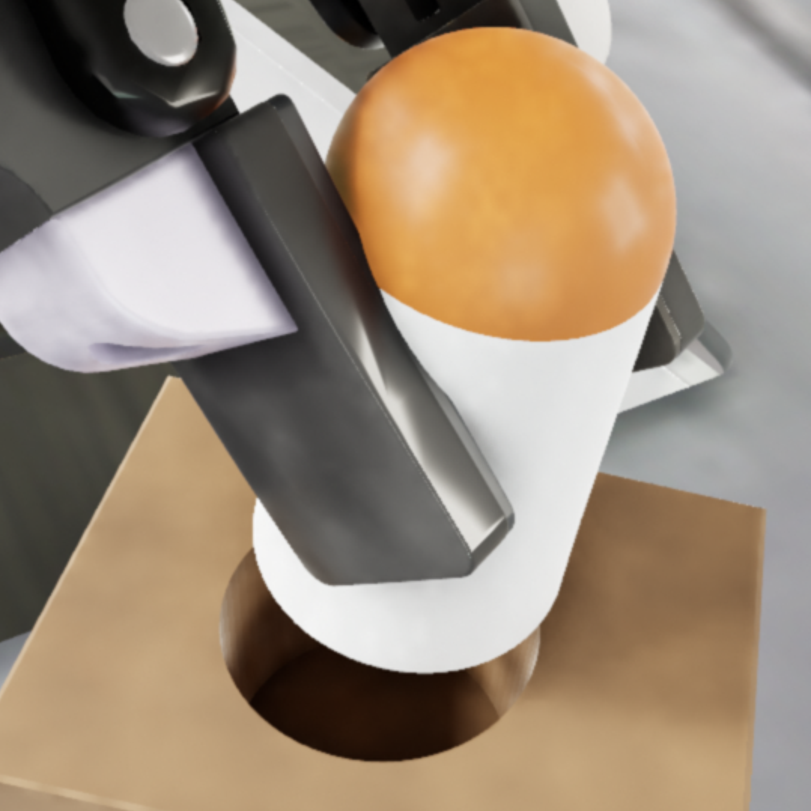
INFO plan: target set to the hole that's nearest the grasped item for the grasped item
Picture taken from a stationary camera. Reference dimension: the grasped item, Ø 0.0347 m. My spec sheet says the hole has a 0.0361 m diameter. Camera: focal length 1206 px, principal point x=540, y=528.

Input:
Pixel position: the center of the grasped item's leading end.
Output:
x=411, y=540
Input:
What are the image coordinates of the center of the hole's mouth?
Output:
x=383, y=618
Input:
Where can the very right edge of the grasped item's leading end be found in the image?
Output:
x=561, y=562
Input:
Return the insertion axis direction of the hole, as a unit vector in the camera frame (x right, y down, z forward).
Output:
[-0.14, 0.62, 0.77]
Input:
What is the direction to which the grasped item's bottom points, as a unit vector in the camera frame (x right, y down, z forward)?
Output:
[-0.24, 0.59, 0.77]
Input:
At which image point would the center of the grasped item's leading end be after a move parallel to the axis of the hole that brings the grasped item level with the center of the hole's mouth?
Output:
x=407, y=581
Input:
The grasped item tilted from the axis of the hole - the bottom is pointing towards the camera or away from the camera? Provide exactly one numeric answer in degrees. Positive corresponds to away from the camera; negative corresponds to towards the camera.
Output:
1
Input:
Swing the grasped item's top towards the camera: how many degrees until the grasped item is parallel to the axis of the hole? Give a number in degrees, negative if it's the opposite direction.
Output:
-1
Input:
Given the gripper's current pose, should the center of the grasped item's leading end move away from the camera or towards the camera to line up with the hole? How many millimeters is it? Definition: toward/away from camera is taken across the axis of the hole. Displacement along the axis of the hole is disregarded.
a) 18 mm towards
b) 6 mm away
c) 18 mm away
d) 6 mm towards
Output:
d
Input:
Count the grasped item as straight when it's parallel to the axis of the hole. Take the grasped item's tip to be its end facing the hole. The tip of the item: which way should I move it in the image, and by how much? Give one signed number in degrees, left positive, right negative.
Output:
-6°
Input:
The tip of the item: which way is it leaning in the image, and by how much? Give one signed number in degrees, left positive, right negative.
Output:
6°
